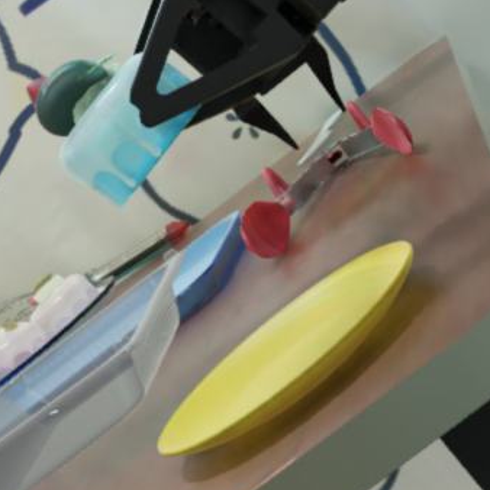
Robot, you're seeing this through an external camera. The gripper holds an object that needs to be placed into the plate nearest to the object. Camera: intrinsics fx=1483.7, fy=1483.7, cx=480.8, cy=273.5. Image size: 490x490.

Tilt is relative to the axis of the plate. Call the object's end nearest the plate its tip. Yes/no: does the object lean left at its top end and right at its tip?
yes

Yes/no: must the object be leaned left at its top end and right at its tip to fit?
no

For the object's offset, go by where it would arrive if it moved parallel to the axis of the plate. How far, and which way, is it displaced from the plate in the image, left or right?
14.0 mm right

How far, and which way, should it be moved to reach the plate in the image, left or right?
14.0 mm left

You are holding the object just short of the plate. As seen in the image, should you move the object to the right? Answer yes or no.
No

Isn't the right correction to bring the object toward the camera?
Yes

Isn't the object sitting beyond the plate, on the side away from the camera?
Yes

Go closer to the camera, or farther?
Closer.
